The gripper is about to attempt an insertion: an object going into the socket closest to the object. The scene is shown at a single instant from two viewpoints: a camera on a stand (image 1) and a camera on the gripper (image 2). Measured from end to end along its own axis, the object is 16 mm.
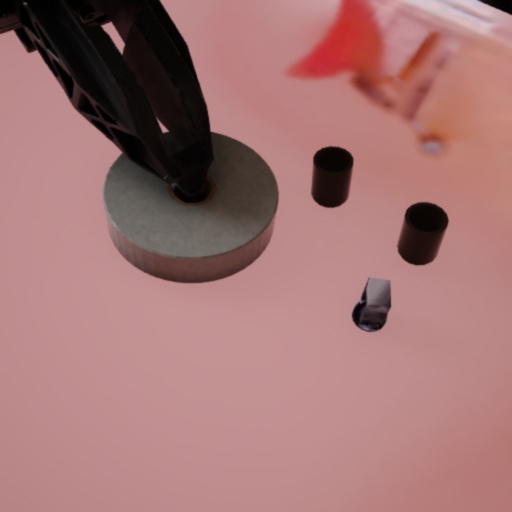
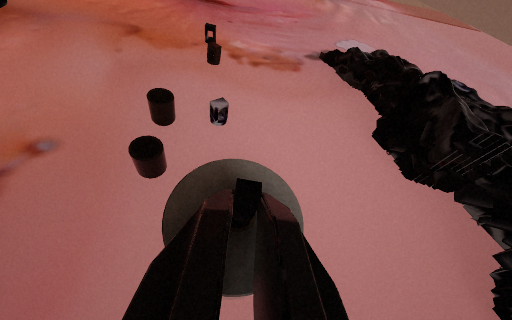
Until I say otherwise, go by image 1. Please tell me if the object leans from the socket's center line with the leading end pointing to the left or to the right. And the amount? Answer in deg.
6° left
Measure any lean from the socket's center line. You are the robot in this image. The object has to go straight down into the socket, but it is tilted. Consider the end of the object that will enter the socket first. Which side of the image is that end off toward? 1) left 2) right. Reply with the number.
1
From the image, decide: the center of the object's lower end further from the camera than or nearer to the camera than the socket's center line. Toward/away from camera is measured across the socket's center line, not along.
Nearer
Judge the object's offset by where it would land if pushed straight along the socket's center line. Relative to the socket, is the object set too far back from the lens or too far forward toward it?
Too far forward toward the lens, 0.8 mm.
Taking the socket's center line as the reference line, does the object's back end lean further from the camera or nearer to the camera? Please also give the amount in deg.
9° nearer
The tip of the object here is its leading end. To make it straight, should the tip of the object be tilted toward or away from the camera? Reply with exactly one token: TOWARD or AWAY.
TOWARD
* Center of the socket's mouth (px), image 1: (191, 188)
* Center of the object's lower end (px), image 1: (187, 183)
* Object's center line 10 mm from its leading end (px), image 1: (190, 166)
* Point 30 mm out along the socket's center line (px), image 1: (191, 122)
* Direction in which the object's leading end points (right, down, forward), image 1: [-0.19, 0.46, 0.87]
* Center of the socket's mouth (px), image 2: (237, 212)
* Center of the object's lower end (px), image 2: (242, 210)
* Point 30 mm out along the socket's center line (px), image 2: (247, 176)
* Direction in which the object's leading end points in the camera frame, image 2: [-0.21, 0.74, 0.64]
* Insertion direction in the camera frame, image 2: [-0.18, 0.60, 0.78]
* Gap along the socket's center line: 3.3 mm
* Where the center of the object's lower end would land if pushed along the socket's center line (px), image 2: (241, 213)
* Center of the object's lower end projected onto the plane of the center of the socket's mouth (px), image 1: (187, 189)
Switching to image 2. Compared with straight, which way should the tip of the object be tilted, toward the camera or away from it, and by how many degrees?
Away from the camera, 11°
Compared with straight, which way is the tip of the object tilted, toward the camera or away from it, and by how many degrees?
Toward the camera, 11°
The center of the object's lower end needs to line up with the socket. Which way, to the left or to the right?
Left
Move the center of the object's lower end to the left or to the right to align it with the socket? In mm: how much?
1.7 mm left
